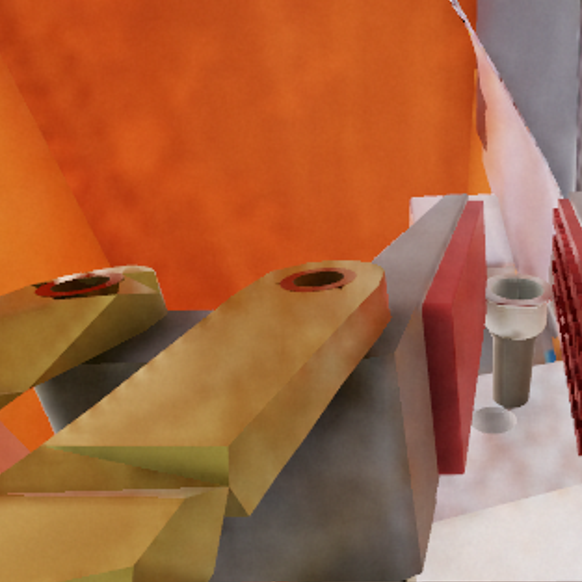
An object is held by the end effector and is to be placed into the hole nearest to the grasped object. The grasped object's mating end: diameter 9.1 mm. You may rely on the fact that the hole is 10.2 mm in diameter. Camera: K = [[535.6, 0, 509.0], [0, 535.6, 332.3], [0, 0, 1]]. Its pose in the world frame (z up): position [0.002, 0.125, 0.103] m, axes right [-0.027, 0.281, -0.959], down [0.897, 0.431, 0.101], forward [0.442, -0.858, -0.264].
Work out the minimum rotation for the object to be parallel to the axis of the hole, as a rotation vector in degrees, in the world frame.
[0, 0, 3]
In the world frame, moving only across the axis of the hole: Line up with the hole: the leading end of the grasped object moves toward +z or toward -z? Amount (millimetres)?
+z, 5.0 mm
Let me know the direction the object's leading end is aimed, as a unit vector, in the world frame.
[1.00, -0.06, 0.00]
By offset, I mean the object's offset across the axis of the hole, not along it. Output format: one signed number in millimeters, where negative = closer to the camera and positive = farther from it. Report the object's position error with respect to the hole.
5.0
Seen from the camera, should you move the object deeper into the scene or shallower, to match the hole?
Shallower
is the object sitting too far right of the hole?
yes
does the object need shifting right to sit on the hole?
no
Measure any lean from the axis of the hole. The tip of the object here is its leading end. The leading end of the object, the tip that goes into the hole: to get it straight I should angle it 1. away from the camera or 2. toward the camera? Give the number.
2
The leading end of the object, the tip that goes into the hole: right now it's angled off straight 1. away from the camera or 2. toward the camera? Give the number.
1
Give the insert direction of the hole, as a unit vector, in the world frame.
[1.00, 0.00, 0.00]
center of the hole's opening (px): (493, 419)
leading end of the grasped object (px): (510, 398)
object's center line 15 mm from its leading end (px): (514, 341)
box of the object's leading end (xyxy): [492, 388, 528, 410]
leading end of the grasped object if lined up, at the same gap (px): (493, 411)
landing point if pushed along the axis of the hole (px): (510, 407)
